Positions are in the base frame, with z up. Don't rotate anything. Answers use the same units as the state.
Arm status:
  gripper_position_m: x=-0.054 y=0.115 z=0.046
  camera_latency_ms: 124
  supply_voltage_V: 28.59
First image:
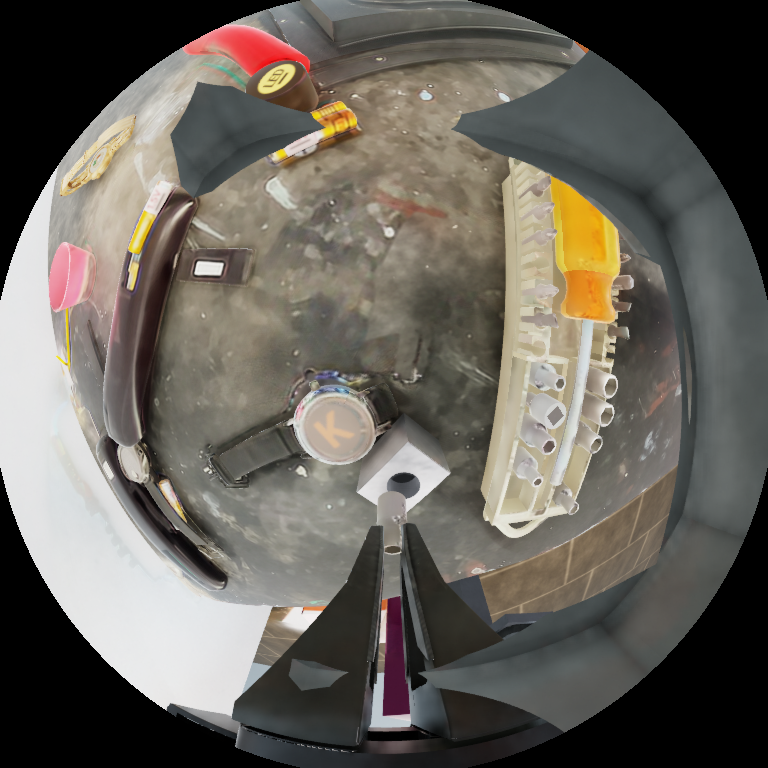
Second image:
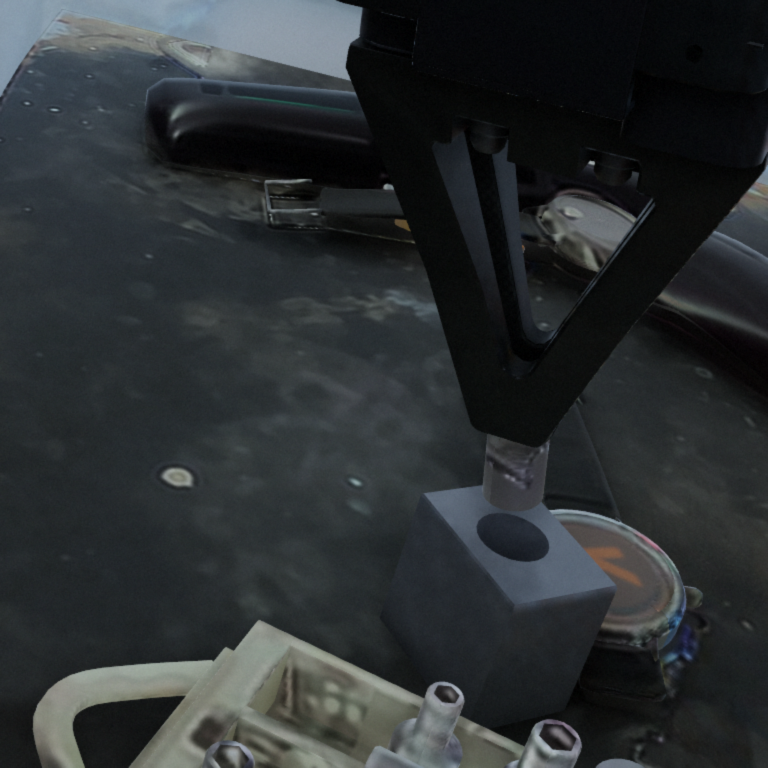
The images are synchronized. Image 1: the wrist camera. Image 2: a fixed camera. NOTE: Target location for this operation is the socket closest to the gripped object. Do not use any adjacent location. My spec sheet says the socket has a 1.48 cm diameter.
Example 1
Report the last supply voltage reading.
28.59 V
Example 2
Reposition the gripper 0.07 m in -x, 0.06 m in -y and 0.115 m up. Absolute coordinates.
x=-0.124 y=0.055 z=0.161
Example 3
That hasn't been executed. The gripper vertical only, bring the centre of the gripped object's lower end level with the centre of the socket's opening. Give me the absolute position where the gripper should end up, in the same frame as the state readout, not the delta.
x=-0.054 y=0.115 z=0.041
